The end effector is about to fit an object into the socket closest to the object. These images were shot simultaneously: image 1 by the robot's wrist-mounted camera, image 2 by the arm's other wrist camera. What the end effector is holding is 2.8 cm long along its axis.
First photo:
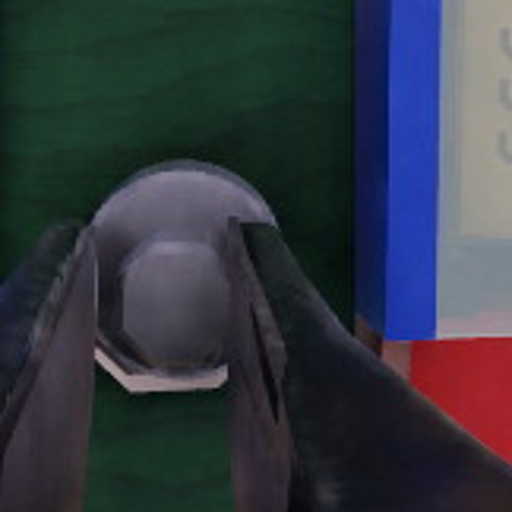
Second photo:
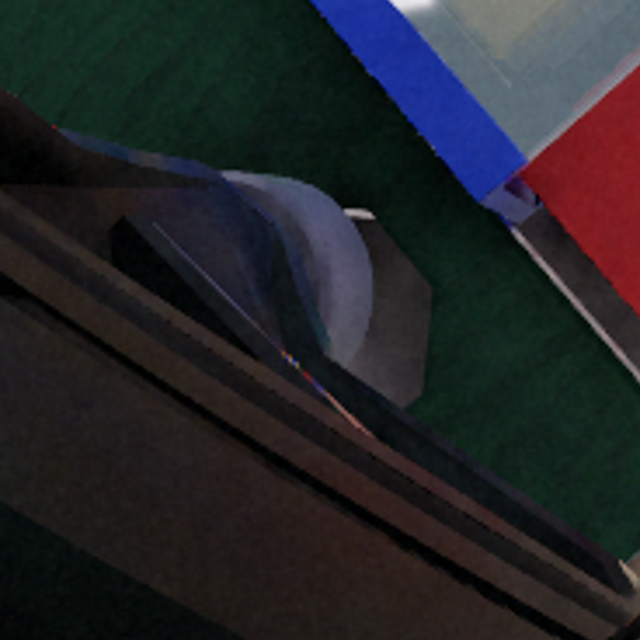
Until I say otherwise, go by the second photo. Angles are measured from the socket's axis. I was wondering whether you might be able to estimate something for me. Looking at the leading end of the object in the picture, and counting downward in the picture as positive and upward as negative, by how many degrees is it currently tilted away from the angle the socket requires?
-6°
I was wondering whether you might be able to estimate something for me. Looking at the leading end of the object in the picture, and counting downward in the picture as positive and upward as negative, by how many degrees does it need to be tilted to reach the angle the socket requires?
+6°
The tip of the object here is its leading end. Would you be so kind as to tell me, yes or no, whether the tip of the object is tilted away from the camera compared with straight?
No
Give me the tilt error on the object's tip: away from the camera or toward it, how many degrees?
Toward the camera, 6°
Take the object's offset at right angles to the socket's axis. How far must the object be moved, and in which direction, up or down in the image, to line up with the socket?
3.9 mm down
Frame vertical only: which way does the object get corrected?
Toward the bottom
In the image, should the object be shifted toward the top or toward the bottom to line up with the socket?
Toward the bottom
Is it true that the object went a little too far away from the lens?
Yes
